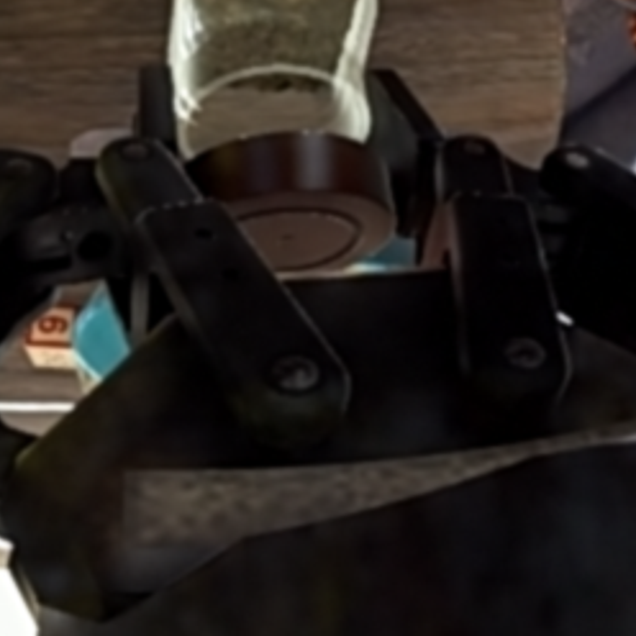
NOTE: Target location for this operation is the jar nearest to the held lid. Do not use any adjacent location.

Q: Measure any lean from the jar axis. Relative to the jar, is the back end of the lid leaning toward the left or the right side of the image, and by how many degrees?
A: Toward the right side, 1.5 degrees
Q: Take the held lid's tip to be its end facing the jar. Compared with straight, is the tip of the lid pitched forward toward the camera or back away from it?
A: The tip is pitched forward toward the camera.
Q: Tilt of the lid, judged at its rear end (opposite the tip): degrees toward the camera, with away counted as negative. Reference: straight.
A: -6.5°
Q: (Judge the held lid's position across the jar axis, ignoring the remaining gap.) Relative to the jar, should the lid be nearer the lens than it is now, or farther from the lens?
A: Nearer
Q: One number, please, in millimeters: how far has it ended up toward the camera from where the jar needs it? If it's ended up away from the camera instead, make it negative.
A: -10.1 mm
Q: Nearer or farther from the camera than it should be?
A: farther
